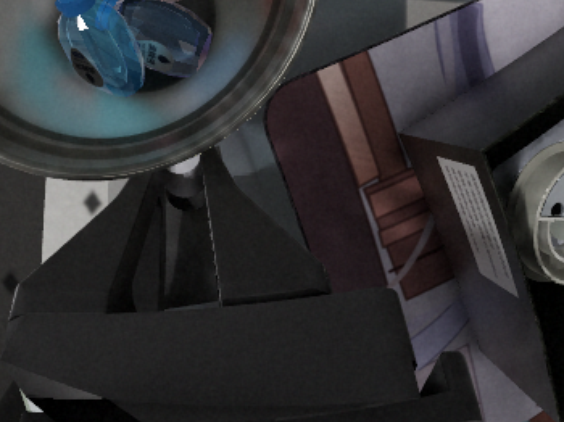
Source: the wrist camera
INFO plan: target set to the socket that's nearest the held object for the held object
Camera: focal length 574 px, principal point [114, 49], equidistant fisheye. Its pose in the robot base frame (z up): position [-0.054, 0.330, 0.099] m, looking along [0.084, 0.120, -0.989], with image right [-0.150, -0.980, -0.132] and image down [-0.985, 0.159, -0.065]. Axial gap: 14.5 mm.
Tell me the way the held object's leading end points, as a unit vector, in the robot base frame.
[-0.56, -0.01, -0.83]
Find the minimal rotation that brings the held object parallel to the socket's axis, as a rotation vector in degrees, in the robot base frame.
[1, 0, 0]
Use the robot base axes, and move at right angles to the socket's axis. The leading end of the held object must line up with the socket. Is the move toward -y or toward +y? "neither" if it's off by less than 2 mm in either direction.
neither
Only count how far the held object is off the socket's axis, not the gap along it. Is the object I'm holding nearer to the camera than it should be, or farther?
It's nearer than it should be.
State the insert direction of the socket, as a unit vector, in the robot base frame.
[-0.56, 0.00, -0.83]
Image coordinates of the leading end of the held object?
[185, 177]
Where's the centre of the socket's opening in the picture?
[188, 189]
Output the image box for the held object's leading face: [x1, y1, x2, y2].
[163, 158, 207, 197]
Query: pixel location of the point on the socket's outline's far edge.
[184, 168]
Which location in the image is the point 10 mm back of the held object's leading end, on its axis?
[182, 163]
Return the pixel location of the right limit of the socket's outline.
[211, 184]
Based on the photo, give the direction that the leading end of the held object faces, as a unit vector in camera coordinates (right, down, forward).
[0.21, 0.61, 0.77]
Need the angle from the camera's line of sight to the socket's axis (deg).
24°
